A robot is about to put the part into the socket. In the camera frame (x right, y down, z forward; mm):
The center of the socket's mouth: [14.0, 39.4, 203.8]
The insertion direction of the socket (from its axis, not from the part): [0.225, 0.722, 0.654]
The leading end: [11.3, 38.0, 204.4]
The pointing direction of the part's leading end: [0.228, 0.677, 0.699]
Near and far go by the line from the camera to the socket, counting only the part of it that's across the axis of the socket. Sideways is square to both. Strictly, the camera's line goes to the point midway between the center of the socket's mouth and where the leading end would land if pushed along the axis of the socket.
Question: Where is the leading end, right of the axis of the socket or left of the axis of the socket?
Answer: left
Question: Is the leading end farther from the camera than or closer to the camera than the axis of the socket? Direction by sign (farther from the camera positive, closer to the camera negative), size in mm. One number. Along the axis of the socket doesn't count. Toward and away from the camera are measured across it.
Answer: 2
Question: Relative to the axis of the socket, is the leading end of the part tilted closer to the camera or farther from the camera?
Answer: farther
